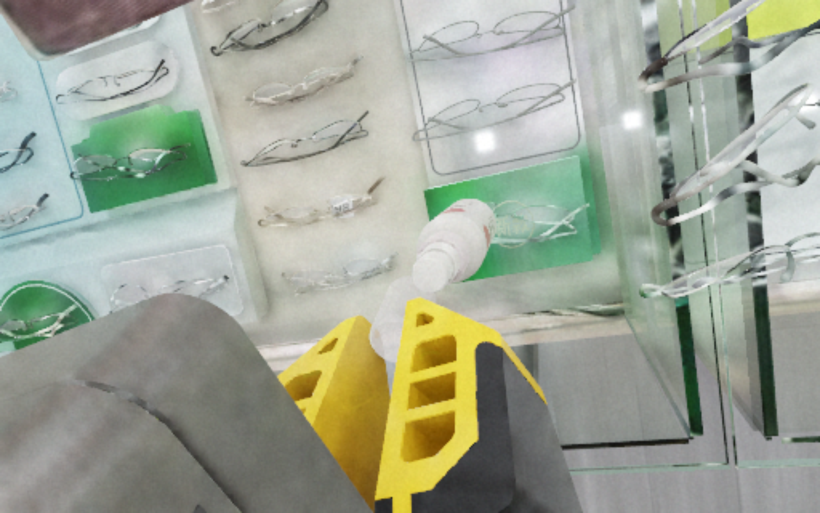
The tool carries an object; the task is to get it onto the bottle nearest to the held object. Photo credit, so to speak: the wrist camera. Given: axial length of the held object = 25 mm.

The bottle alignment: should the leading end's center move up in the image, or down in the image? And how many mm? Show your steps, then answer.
Leading end at [411, 298], bottle at [428, 276]
Gap along the axis ≈ 8.0 mm
Pushed straight on, it lands at [416, 291]
Its miss has a component of 16.5 px down in the image
Scale that way ≈ 2.85 px/mm
Offset = 16.5 / 2.85 = 5.8 mm
So: 5.8 mm up

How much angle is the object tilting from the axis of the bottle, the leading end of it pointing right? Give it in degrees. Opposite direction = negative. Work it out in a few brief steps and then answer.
Leading end at [411, 298]
20 mm back along its center line: [398, 332]
If it were straight, that would be at [395, 318]
The difference has a component of 3.3 px right
At about 3.34 px/mm, that's 3.3 / 3.34 = 1.0 mm
Its tail end leans asin(1.0 / 20) = 3° that way, so its leading end points left
So: -3

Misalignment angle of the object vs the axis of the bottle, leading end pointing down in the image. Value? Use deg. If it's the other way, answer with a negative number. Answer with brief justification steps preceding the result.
Leading end at [411, 298]
20 mm back along its center line: [398, 332]
If it were straight, that would be at [395, 318]
The difference has a component of 14.3 px down in the image
At about 3.26 px/mm, that's 14.3 / 3.26 = 4.4 mm
Its tail end leans asin(4.4 / 20) = 13° that way, so its leading end points up in the image
So: -13

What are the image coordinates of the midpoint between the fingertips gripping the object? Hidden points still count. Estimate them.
[391, 316]

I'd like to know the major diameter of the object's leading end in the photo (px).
50

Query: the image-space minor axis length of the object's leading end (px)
43

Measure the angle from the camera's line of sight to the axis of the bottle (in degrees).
19

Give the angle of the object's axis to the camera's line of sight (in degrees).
32
